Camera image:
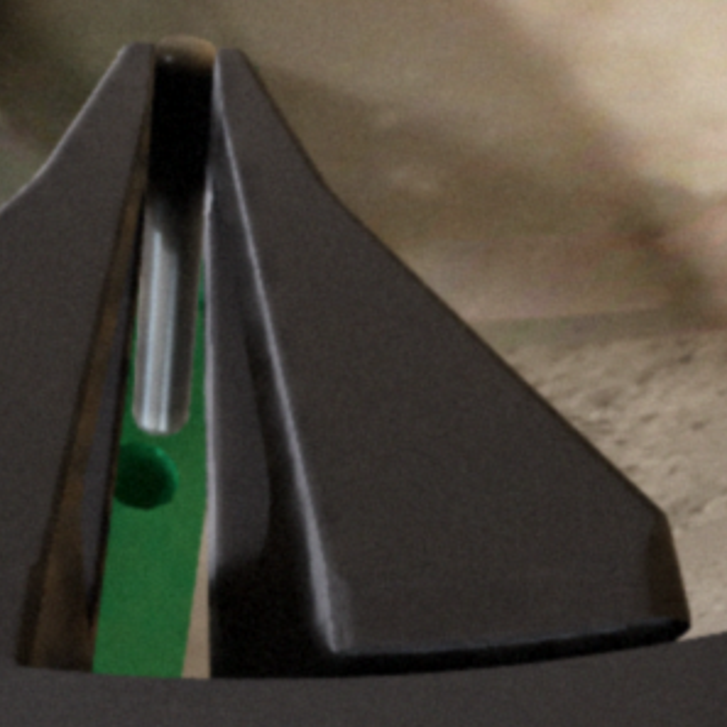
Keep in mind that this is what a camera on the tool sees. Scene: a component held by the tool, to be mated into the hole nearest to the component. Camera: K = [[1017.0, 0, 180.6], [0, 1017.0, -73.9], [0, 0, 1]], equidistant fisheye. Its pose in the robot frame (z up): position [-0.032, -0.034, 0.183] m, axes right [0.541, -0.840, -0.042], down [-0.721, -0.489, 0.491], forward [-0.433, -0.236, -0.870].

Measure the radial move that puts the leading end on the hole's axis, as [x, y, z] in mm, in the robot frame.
[0.2, -0.5, -0.2]
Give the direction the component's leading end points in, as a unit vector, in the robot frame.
[-0.82, -0.47, 0.34]
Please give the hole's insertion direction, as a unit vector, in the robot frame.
[-0.94, -0.33, 0.00]
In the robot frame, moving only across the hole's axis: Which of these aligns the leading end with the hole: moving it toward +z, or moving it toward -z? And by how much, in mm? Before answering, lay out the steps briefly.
Move to the right ≈ 0.5 mm, along [0.32, -0.91, 0.28]
Move further from the camera ≈ 0.3 mm, along [0.09, -0.27, -0.96]
z: 0.5 × 0.28 + 0.3 × -0.96 = -0.1 mm
=> -z, 0.1 mm
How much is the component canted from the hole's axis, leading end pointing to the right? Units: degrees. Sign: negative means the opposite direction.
15
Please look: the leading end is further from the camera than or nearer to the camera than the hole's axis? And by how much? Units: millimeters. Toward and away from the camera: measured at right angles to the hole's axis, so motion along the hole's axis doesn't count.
nearer, 0.3 mm
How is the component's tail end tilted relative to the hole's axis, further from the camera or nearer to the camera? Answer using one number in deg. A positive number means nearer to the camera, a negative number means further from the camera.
-16
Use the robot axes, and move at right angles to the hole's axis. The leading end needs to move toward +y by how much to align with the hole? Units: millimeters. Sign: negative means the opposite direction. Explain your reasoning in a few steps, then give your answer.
Move to the right ≈ 0.5 mm, along [0.32, -0.91, 0.28]
Move further from the camera ≈ 0.3 mm, along [0.09, -0.27, -0.96]
y: 0.5 × -0.91 + 0.3 × -0.27 = -0.5 mm
=> -0.5
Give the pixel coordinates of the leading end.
(160, 424)
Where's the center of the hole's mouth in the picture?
(140, 475)
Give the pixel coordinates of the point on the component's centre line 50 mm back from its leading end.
(183, 74)
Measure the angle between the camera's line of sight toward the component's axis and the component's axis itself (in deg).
52°
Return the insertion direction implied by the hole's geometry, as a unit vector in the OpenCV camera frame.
[-0.24, 0.84, 0.49]
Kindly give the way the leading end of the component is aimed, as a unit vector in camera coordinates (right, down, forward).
[-0.06, 0.98, 0.17]
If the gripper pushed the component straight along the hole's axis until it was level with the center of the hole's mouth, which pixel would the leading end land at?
(136, 475)
